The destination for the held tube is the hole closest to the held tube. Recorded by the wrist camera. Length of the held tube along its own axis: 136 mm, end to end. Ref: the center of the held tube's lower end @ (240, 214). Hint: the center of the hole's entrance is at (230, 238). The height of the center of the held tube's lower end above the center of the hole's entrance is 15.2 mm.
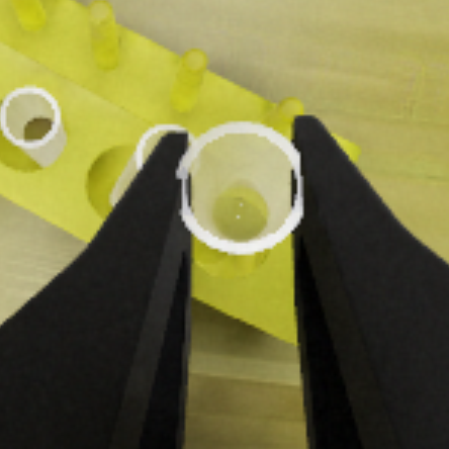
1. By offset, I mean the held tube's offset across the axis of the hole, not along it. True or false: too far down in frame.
False

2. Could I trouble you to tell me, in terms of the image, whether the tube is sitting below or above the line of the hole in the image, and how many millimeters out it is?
Above, 6.2 mm

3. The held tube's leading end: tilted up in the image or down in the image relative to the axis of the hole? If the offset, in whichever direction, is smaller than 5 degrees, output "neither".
neither

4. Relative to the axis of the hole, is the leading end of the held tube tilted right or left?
right

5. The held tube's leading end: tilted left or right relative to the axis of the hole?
right
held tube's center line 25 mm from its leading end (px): (240, 211)
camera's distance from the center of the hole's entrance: 25.1 cm
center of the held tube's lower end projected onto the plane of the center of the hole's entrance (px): (234, 216)
